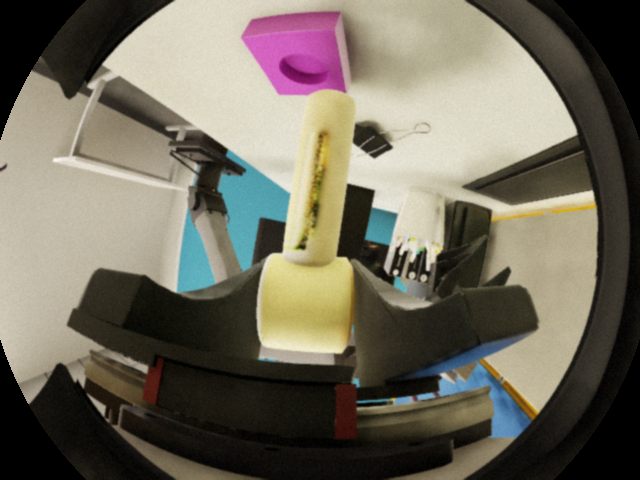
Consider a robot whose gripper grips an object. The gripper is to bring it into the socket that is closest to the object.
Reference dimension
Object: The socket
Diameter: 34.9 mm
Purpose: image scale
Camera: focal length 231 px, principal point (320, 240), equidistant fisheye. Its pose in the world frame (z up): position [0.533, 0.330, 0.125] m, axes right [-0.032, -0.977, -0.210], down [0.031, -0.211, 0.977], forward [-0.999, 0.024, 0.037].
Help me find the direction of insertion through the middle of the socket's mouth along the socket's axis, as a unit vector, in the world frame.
[0.00, 0.00, -1.00]
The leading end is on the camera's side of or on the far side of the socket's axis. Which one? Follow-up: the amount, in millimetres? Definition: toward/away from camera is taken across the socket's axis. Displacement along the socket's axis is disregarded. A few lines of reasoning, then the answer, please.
Leading end at (331, 99), socket at (303, 70)
Gap along the axis ≈ 24.1 mm
Pushed straight in, it lands at (338, 72)
Its miss has a component of 6.9 px towards the camera
Scale that way ≈ 0.87 px/mm
Offset = 6.9 / 0.87 = 7.9 mm
Answer: 7.9 mm to the camera's side
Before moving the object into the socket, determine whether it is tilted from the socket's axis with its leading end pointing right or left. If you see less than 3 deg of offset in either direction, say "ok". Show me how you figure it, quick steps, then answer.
Leading end at (331, 99)
50 mm back along its center line: (323, 176)
If it were straight, that would be at (313, 173)
The difference has a component of 10.8 px right
At about 1.75 px/mm, that's 10.8 / 1.75 = 6.2 mm
Its tail end leans asin(6.2 / 50) = 7° that way, so its leading end points left
Answer: Left
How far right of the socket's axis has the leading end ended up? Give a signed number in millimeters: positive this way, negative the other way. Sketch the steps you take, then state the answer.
Leading end at (331, 99), socket at (303, 70)
Gap along the axis ≈ 24.1 mm
Pushed straight in, it lands at (338, 72)
Its miss has a component of 33.6 px right
Scale that way ≈ 1.5 px/mm
Offset = 33.6 / 1.5 = 22.4 mm
Answer: 22.4
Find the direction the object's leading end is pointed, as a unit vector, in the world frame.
[0.08, 0.11, -0.99]
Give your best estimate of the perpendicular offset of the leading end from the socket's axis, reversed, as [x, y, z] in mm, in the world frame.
[-3.3, 23.6, 0.0]
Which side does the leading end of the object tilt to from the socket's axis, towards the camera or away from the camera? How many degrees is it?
3 deg towards
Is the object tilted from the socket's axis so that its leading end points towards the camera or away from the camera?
Towards
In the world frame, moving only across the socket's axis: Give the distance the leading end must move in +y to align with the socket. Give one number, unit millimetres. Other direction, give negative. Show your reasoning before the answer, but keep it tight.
Move right ≈ -22.5 mm, along [-0.20, -0.98, 0.00]
Move away from the camera ≈ 8.0 mm, along [-0.98, 0.20, 0.00]
y: -22.5 × -0.98 + 8.0 × 0.2 = 23.7 mm
Answer: 23.7
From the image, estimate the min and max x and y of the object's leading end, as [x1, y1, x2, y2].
[307, 87, 354, 109]
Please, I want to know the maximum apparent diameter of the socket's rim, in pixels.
51
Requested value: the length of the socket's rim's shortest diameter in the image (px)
29
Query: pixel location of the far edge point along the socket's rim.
(301, 83)
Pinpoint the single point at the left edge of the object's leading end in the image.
(307, 96)
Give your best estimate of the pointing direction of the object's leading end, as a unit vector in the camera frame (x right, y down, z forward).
[0.10, -0.99, -0.11]
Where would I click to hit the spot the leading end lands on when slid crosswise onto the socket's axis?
(294, 97)
